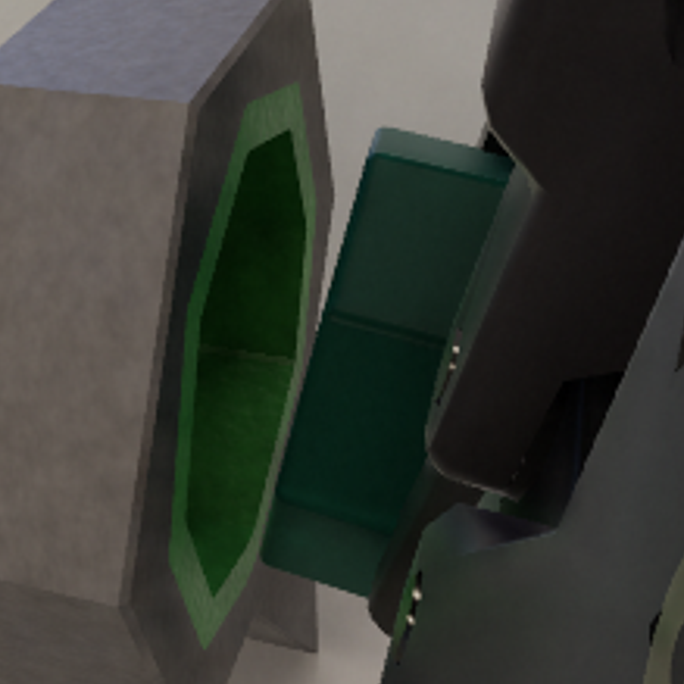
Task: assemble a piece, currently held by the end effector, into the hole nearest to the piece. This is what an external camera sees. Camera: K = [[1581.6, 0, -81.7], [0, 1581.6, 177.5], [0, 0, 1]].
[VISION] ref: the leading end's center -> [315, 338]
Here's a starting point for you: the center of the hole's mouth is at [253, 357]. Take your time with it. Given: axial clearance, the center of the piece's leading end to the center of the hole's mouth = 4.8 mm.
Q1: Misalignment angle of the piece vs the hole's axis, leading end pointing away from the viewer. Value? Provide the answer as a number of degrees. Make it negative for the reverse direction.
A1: -9

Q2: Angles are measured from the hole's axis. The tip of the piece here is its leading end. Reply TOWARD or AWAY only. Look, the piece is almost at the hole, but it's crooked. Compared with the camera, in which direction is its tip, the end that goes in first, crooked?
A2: TOWARD

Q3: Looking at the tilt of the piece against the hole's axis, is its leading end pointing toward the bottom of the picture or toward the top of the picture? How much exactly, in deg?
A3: Up, 7°

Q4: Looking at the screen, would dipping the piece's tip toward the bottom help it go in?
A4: Yes

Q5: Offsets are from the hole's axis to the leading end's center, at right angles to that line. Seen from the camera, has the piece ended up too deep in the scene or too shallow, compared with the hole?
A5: Too deep

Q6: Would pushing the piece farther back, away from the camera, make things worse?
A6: Yes

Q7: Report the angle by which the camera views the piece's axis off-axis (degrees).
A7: 89°

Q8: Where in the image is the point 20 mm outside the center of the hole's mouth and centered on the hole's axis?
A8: [492, 395]

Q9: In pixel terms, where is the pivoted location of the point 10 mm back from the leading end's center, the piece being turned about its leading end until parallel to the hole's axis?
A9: [433, 356]

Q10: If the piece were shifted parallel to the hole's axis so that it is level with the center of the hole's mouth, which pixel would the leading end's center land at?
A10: [262, 329]
